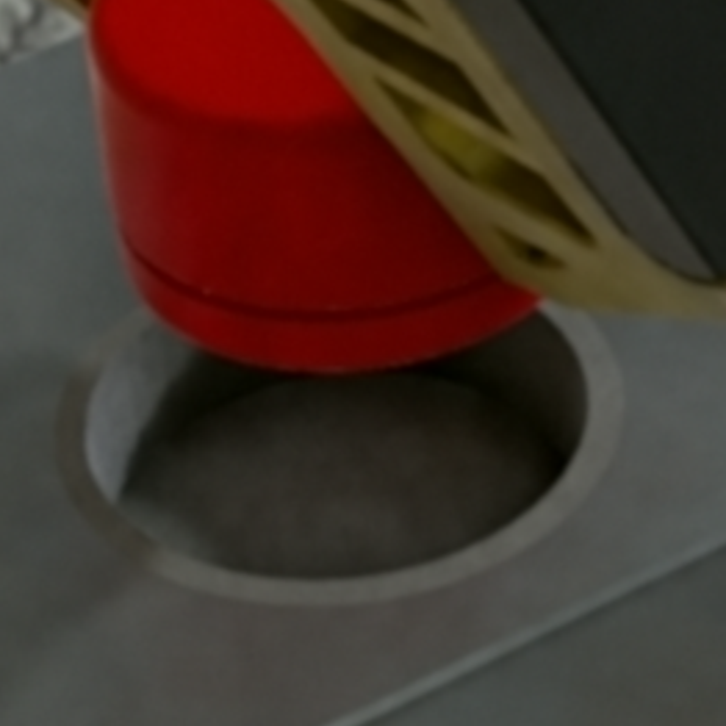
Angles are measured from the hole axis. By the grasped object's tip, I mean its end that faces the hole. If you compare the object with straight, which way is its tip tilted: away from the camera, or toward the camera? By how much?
Away from the camera, 2 degrees

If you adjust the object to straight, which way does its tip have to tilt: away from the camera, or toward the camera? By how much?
Toward the camera, 2 degrees

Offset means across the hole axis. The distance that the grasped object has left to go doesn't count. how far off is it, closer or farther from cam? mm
farther, 5.4 mm

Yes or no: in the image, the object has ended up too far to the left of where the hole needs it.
No

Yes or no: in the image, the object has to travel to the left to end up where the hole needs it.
Yes
